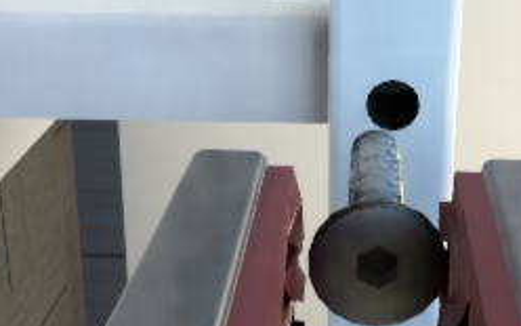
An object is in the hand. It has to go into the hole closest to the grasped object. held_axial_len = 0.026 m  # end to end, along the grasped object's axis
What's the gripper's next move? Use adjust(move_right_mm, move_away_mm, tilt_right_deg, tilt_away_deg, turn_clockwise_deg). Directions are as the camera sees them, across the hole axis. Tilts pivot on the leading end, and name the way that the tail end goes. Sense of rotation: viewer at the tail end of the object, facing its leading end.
adjust(1.9, 2.9, -1, 4, 0)

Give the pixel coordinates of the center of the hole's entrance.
(392, 105)

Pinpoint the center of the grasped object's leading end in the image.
(375, 150)

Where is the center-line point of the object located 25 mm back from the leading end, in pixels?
(377, 262)

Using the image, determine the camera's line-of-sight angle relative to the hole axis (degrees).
21°

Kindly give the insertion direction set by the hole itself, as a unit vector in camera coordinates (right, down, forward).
[0.03, -0.39, 0.92]

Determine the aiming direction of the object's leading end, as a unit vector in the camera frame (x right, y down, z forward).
[0.02, -0.33, 0.94]

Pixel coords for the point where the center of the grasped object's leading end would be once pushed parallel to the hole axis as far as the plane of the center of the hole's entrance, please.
(376, 82)

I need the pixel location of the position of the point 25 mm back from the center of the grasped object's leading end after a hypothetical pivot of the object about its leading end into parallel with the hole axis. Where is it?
(372, 283)

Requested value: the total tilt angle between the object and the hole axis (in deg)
4°
